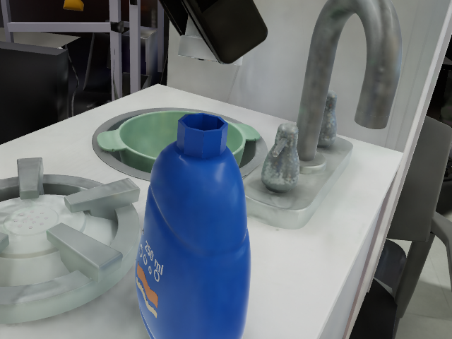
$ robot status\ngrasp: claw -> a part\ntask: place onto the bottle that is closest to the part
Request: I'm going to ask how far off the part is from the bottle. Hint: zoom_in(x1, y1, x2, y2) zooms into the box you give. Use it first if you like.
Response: zoom_in(130, 0, 280, 150)
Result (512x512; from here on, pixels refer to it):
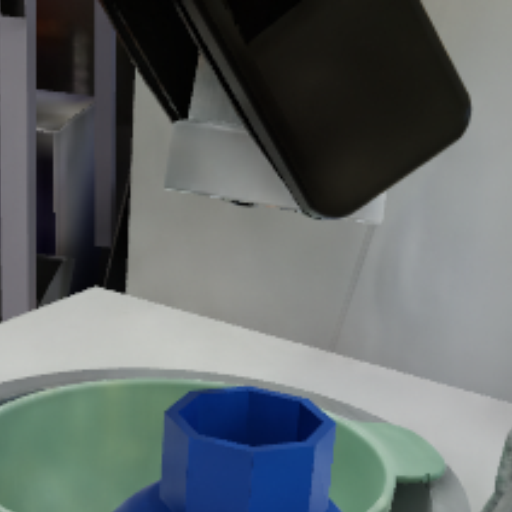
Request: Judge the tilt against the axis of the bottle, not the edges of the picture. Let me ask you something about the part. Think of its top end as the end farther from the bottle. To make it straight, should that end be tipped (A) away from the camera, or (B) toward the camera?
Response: B
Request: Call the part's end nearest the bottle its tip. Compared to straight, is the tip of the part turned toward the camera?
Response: Yes
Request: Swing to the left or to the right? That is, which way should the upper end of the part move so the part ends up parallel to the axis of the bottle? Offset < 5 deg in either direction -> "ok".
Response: ok
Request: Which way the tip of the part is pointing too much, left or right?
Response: It points too much to the left.
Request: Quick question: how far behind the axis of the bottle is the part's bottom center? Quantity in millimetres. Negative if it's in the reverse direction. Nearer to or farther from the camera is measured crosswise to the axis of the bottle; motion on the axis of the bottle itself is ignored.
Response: 6.8
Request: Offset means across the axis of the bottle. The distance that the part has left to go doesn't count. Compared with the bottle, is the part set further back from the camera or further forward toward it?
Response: Further back
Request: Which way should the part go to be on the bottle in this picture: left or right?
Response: left
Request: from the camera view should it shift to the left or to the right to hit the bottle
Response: to the left
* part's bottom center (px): (272,208)
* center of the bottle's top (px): (251,417)
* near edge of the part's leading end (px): (275,208)
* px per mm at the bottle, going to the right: 8.6
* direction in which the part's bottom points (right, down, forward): [-0.15, 0.97, 0.21]
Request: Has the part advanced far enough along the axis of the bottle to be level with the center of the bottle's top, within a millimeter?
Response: no
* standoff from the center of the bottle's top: 22.9 mm
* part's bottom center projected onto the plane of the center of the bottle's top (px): (257,396)
